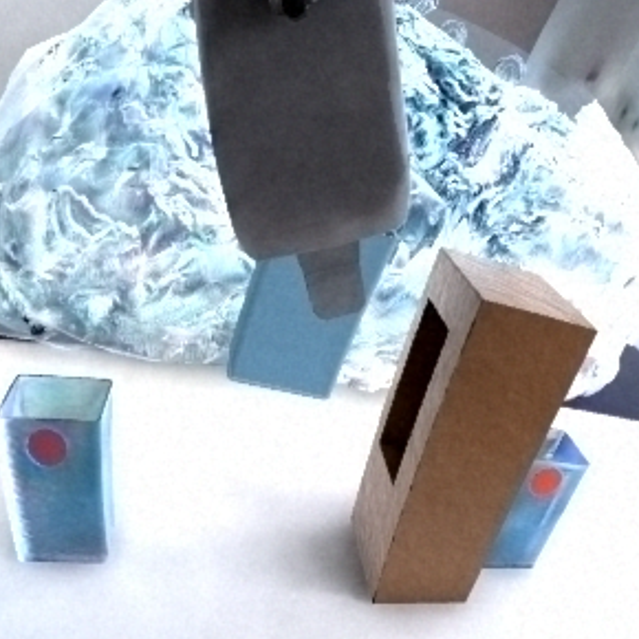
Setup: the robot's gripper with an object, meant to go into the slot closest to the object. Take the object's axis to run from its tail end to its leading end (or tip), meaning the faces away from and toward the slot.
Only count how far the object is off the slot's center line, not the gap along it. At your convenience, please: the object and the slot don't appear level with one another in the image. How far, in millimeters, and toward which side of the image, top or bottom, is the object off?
Toward the top, 29 mm

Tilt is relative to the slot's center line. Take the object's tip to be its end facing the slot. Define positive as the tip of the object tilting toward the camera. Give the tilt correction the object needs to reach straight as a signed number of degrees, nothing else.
2

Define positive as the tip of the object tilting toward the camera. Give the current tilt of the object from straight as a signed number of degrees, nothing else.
-2

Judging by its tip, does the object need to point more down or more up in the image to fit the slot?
up

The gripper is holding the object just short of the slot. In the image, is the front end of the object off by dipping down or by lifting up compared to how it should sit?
down
